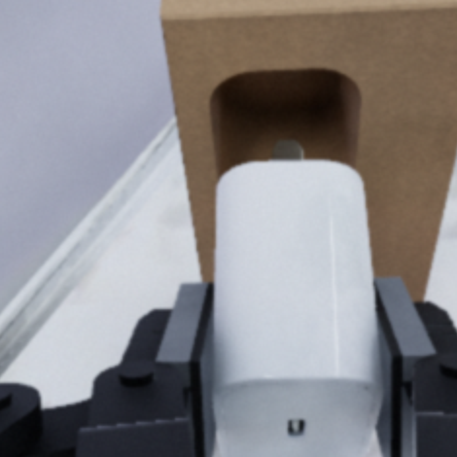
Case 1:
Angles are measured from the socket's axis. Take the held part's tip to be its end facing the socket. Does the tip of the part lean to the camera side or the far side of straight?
It leans to the camera side, by 3°.

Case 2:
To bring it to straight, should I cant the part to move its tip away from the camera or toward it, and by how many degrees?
Tip away from the camera, 3°

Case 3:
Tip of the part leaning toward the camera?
Yes

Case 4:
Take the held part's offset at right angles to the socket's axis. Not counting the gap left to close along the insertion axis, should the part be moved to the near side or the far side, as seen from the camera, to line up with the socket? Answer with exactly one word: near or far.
far

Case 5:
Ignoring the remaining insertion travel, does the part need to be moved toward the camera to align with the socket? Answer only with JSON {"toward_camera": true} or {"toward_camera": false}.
{"toward_camera": false}
